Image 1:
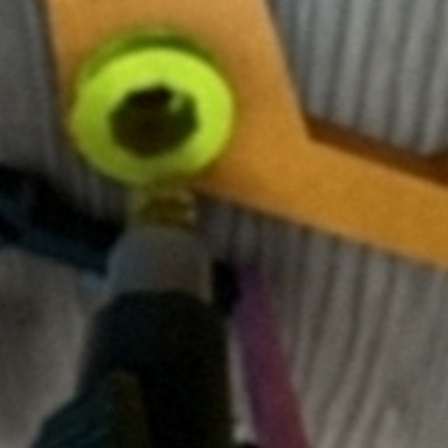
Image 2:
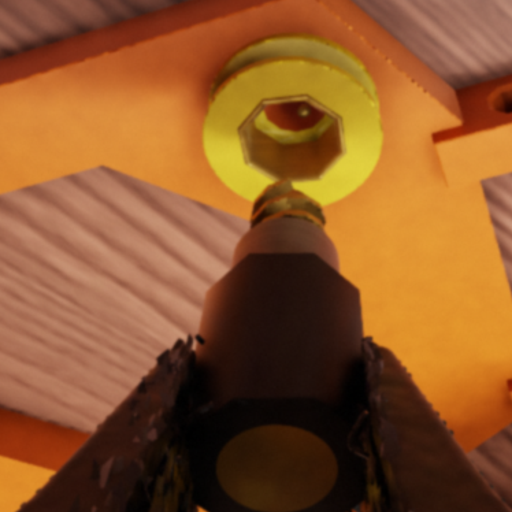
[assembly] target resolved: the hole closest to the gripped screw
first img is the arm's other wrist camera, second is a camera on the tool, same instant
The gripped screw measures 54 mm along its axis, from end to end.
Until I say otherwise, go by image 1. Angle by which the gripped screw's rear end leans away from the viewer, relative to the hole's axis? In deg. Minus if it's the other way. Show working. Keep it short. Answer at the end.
Leading end at (162, 185)
30 mm back along its center line: (156, 349)
If it were straight, that would be at (177, 334)
The difference has a component of 12.9 px away from the viewer
At about 4.87 px/mm, that's 12.9 / 4.87 = 2.6 mm
Its rear end leans asin(2.6 / 30) = 5° that way, so its leading end points toward the viewer
=> 5

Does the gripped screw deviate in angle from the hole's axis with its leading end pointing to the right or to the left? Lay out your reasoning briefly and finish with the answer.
Leading end at (162, 185)
30 mm back along its center line: (156, 349)
If it were straight, that would be at (177, 334)
The difference has a component of 22.2 px to the left
At about 7.08 px/mm, that's 22.2 / 7.08 = 3.1 mm
Its rear end leans asin(3.1 / 30) = 6° that way, so its leading end points to the right
=> right

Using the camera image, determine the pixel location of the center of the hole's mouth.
(154, 122)

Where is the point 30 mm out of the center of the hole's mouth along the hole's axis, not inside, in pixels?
(164, 230)

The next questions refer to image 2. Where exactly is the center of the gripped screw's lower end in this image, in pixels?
(288, 208)

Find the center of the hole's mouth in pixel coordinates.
(292, 141)

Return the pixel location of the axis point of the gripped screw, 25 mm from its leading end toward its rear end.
(284, 302)

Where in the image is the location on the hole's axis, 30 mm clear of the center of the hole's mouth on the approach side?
(288, 250)

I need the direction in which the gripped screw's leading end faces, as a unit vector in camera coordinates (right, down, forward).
[0.00, -0.41, 0.91]

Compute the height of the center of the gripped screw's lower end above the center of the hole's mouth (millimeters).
19.2

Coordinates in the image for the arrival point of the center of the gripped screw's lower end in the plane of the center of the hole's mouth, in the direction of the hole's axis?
(291, 143)

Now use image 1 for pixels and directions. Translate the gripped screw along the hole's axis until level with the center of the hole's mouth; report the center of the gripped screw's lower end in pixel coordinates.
(156, 121)
